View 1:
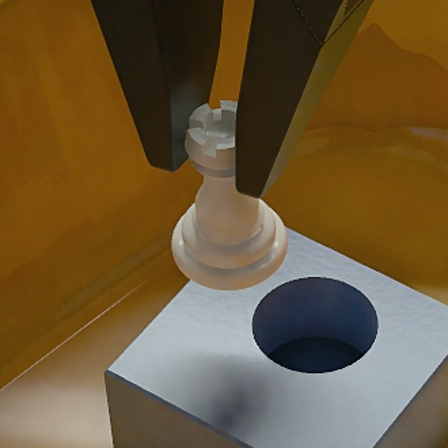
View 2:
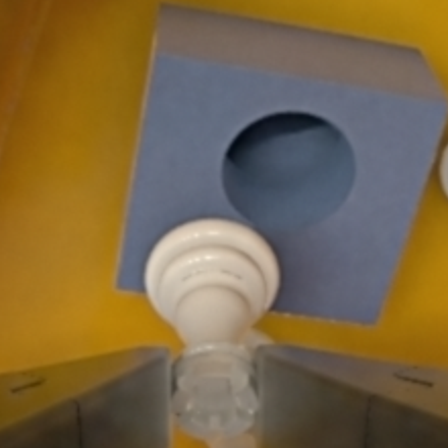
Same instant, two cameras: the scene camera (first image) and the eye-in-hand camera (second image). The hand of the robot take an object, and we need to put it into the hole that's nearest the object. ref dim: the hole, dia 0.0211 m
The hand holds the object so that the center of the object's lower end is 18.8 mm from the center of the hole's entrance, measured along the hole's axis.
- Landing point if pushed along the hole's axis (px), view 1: [234, 325]
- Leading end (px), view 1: [230, 250]
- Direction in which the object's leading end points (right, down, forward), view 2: [0.05, -0.49, 0.87]
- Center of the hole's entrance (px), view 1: [315, 324]
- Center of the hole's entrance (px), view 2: [288, 172]
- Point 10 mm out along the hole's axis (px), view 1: [314, 284]
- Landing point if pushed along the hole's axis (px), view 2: [209, 204]
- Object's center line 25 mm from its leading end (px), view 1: [222, 139]
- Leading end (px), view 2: [212, 271]
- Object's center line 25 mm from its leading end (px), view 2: [213, 390]
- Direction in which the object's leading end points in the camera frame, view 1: [0.02, 0.66, 0.75]
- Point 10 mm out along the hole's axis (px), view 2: [294, 205]
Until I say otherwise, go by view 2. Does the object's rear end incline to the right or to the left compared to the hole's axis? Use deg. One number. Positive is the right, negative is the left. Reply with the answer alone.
0
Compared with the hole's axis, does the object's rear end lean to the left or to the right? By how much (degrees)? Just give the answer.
0 degrees
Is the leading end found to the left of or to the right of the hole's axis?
Left
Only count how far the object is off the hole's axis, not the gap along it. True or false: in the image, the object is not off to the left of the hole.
False
